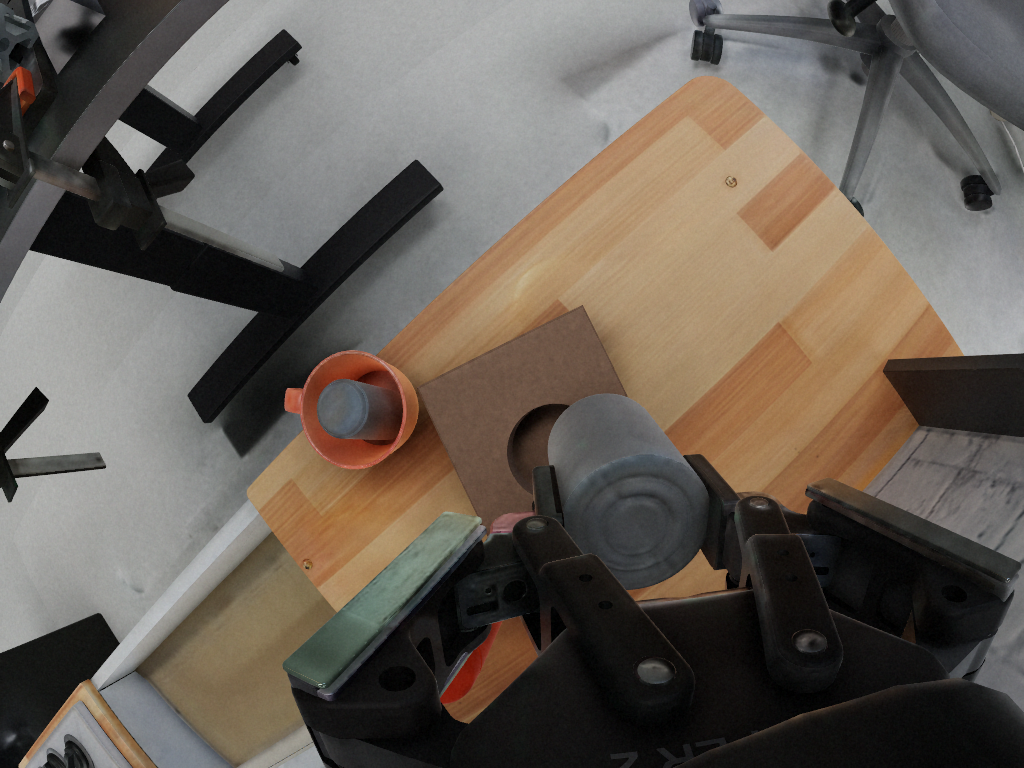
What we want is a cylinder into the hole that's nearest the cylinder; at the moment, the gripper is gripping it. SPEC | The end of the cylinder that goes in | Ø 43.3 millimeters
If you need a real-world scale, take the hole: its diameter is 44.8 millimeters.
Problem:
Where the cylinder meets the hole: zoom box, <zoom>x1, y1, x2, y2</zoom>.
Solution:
<zoom>450, 280, 730, 560</zoom>
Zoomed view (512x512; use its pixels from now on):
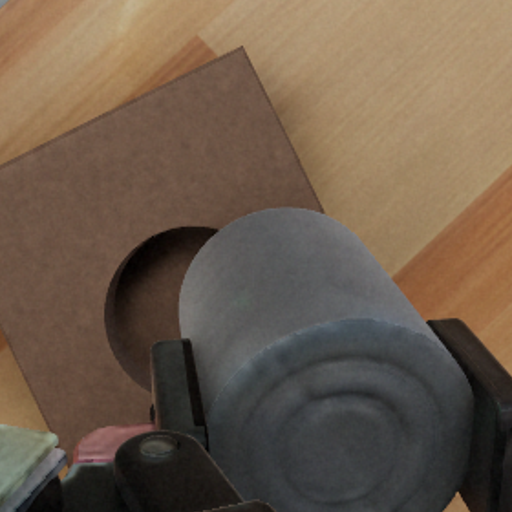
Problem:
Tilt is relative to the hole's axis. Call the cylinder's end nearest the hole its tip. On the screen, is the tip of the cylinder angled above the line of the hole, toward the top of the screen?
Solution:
Yes
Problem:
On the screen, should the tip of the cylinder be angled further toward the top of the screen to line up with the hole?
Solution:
No
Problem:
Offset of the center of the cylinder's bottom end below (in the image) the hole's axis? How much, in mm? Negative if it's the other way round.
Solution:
-6
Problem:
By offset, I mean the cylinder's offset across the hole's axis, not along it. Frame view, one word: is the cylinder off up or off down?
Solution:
up
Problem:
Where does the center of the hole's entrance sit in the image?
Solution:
(193, 315)
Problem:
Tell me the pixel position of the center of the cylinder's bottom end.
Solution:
(281, 306)
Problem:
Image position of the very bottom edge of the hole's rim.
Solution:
(192, 403)
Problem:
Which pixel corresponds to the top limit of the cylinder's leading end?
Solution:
(286, 206)
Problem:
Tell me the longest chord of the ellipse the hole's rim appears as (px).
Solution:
179 px
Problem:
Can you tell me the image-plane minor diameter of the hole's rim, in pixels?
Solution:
176 px
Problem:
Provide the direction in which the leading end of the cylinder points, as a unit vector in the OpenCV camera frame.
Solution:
[0.01, -0.25, 0.97]
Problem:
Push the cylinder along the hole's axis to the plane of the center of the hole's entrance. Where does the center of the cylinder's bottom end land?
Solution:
(274, 290)
